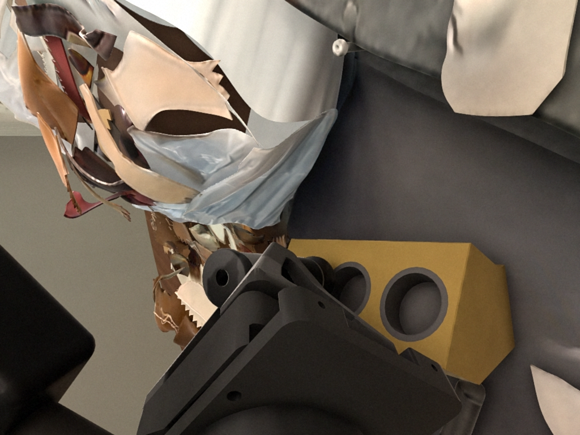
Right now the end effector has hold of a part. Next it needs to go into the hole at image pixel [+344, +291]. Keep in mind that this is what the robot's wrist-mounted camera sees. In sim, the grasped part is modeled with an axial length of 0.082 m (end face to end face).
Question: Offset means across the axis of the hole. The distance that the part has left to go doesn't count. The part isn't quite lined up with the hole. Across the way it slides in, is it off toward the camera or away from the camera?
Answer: away
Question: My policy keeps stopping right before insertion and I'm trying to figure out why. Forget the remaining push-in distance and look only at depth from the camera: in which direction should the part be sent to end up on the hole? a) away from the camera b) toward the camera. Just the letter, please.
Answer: b
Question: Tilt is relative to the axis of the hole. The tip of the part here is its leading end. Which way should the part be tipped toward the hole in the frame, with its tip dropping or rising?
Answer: dropping
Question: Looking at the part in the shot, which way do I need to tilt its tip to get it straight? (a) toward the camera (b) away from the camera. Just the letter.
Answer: a
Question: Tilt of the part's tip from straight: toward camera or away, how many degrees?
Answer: Away, 20°
